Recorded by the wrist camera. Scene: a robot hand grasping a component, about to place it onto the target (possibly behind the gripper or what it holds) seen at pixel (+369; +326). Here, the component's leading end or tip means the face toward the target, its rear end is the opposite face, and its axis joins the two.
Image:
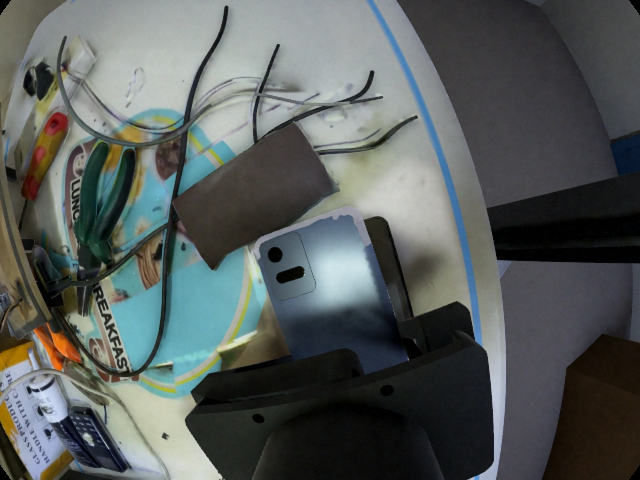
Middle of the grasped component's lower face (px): (344, 343)
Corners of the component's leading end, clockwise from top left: (253, 245), (358, 207), (424, 418), (329, 443)
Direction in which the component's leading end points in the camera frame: [0.12, 0.04, 0.99]
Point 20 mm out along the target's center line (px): (375, 334)
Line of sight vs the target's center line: 22°
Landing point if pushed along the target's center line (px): (335, 326)
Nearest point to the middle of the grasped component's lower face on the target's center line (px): (384, 342)

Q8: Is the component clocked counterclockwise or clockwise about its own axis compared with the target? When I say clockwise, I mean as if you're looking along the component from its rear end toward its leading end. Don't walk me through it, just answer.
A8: Counterclockwise

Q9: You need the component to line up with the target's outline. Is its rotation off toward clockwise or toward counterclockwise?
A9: It's off toward counterclockwise.

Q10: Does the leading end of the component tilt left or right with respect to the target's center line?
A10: Right

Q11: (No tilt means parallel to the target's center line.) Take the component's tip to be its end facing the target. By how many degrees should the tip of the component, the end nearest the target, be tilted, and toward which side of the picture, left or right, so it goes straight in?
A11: 11° to the left

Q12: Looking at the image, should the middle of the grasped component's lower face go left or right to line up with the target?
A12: Right

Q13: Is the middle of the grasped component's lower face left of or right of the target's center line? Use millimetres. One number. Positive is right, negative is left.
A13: -26.8

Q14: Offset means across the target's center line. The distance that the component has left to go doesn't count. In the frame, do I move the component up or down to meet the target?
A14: down

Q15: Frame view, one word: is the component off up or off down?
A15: up
